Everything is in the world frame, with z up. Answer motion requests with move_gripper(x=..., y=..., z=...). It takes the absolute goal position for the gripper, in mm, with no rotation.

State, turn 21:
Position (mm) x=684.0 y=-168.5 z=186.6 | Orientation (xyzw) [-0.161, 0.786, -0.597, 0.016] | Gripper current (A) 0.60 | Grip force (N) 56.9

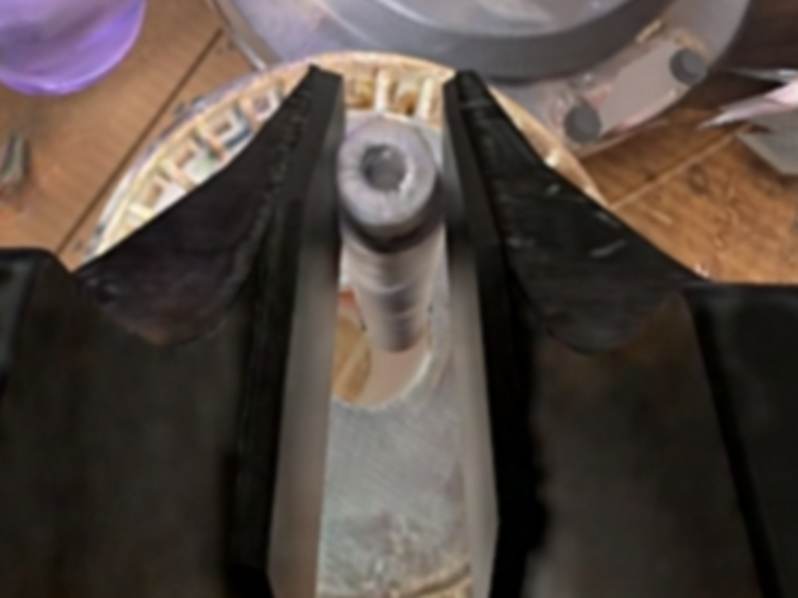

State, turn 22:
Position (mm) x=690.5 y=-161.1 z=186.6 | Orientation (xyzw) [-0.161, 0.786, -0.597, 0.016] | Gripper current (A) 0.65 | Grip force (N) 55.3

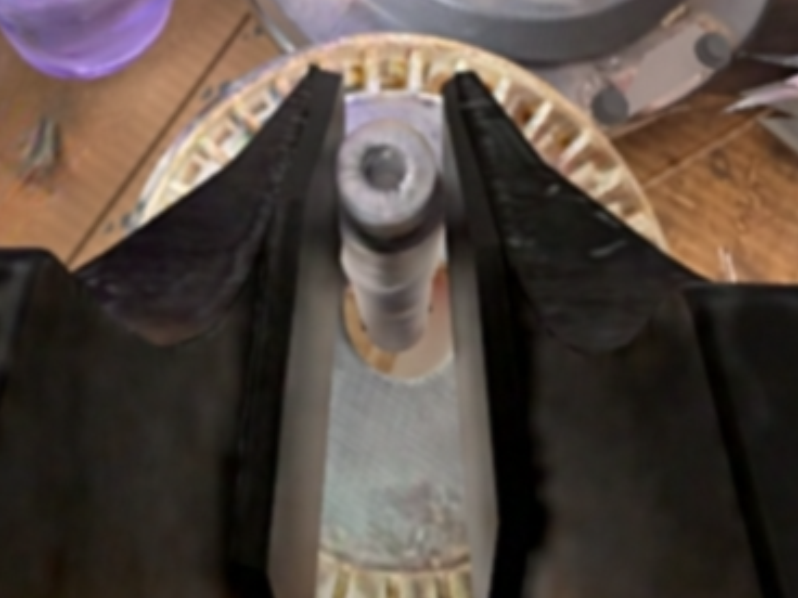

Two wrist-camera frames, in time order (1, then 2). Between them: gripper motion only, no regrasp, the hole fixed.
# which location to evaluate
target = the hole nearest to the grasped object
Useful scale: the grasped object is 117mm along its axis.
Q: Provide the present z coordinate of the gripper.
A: 186.6
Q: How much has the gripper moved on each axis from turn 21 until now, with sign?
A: x=6.5 y=7.4 z=0.0
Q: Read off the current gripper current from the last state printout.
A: 0.65 A
